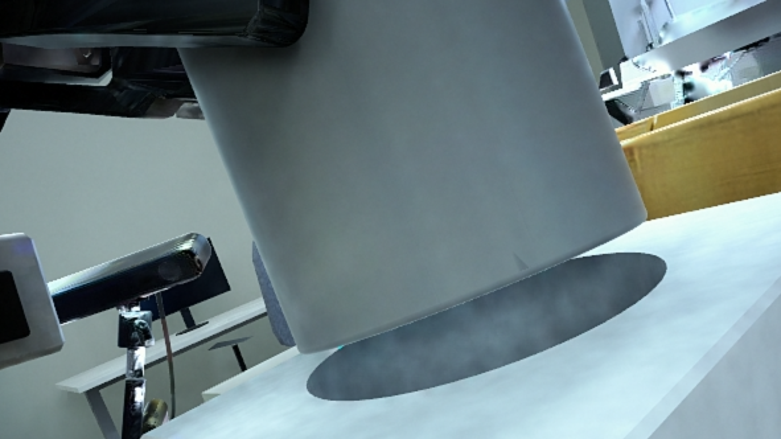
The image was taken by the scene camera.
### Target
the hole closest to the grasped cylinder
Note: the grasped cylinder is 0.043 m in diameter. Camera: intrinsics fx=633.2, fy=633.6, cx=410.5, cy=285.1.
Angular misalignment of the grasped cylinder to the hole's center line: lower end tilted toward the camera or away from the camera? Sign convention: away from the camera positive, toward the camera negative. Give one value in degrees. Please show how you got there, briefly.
Lower end at [469, 286]
30 mm back along its center line: [376, 52]
If it were straight, that would be at [382, 40]
The difference has a component of 6.8 px away from the camera
At about 1.99 px/mm, that's 6.8 / 1.99 = 3.4 mm
Its tail end leans asin(3.4 / 30) = 7° that way, so its lower end points toward the camera
Answer: -7
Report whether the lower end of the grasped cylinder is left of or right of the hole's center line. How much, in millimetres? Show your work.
Lower end at [469, 286], hole at [478, 316]
Gap along the axis ≈ 3.8 mm
Pushed straight in, it lands at [480, 315]
Its miss has a component of 2.2 px right
Scale that way ≈ 8.33 px/mm
Offset = 2.2 / 8.33 = 0.3 mm
Answer: Right, 0.3 mm
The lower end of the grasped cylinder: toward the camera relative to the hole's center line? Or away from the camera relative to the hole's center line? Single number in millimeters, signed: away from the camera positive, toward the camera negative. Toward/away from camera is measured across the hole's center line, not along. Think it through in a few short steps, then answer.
Lower end at [469, 286], hole at [478, 316]
Gap along the axis ≈ 3.8 mm
Pushed straight in, it lands at [480, 315]
Its miss has a component of 0.5 px away from the camera
Scale that way ≈ 1.8 px/mm
Offset = 0.5 / 1.8 = 0.3 mm
Answer: 0.3
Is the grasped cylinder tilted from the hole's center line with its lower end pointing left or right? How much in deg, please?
Right, 2°
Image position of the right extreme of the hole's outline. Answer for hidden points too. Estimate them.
[654, 255]
